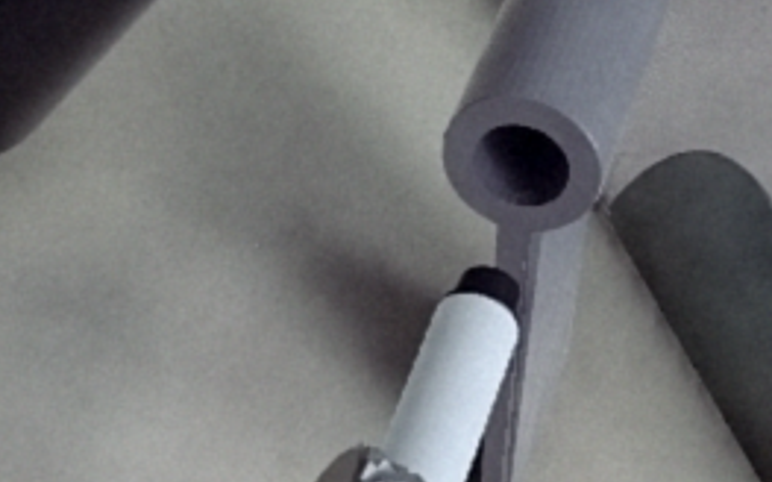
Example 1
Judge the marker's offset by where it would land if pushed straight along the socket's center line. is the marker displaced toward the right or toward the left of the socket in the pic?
toward the right
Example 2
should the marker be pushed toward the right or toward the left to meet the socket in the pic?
toward the left
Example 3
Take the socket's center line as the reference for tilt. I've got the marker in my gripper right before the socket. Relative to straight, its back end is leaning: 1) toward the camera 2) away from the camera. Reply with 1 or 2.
2
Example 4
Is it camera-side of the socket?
Yes.
